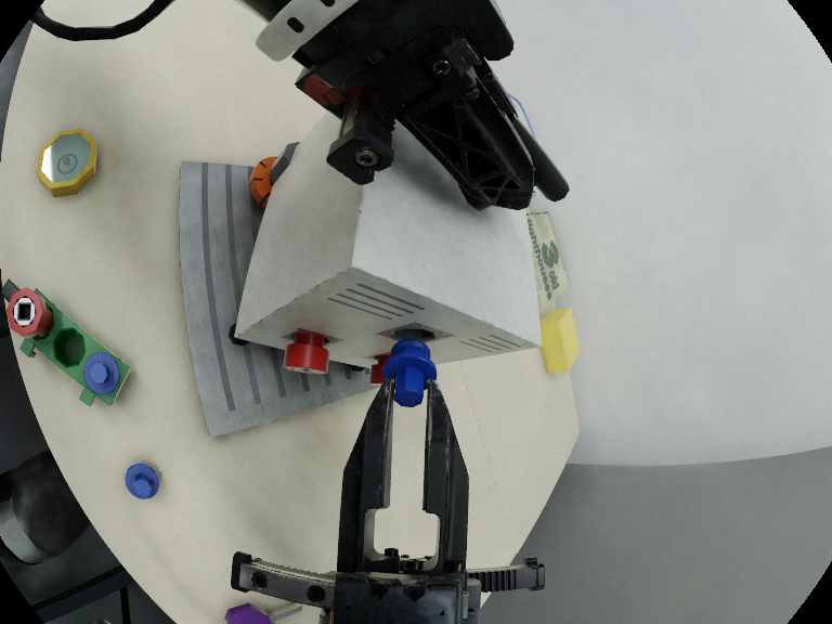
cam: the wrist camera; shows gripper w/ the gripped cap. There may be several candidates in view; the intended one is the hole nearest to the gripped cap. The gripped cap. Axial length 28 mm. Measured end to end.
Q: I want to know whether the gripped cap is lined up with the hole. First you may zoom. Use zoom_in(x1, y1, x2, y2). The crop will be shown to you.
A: zoom_in(310, 310, 450, 450)
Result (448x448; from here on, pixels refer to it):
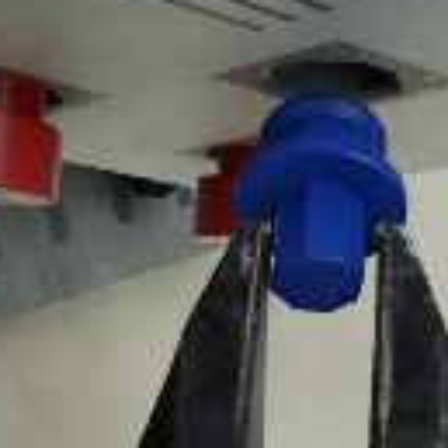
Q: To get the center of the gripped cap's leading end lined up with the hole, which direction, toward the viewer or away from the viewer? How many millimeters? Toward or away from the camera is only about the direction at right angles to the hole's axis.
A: 2.0 mm away
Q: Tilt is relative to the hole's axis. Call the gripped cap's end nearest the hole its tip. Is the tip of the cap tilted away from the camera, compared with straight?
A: Yes
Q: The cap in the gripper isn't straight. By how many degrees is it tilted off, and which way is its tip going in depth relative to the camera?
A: 34°, tip away from the camera
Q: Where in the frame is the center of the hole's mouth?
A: (332, 79)
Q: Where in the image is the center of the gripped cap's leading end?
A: (323, 132)
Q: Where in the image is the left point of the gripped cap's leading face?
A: (263, 129)
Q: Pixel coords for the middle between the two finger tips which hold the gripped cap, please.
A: (316, 225)
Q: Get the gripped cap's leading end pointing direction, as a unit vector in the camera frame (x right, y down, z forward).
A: [0.02, -0.59, 0.81]
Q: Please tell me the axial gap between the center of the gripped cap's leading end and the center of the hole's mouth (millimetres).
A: 8.3
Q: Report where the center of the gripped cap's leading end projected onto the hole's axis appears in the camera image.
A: (329, 135)
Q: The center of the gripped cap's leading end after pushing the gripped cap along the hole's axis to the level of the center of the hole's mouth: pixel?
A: (325, 75)
